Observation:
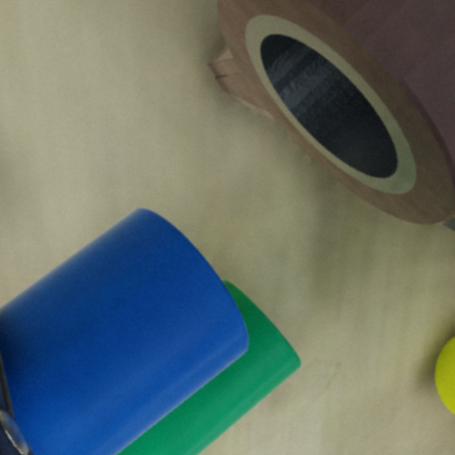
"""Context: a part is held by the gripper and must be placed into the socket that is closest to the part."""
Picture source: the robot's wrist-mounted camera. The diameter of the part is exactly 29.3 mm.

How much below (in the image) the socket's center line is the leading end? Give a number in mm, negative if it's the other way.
5.5

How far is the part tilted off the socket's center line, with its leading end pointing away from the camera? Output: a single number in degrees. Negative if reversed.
12

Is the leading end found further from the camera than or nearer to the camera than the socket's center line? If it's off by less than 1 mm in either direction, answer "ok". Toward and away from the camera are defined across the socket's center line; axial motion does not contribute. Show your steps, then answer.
Leading end at (190, 279), socket at (325, 108)
Gap along the axis ≈ 36.3 mm
Pushed straight in, it lands at (357, 125)
Its miss has a component of 11.9 px nearer to the camera
Scale that way ≈ 2.18 px/mm
Offset = 11.9 / 2.18 = 5.5 mm
=> Nearer

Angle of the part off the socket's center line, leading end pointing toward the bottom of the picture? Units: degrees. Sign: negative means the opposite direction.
6

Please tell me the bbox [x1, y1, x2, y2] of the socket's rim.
[260, 34, 397, 177]

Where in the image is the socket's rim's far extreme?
(306, 129)

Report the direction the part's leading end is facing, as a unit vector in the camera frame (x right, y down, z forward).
[0.79, -0.59, 0.15]

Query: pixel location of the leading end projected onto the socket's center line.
(167, 256)
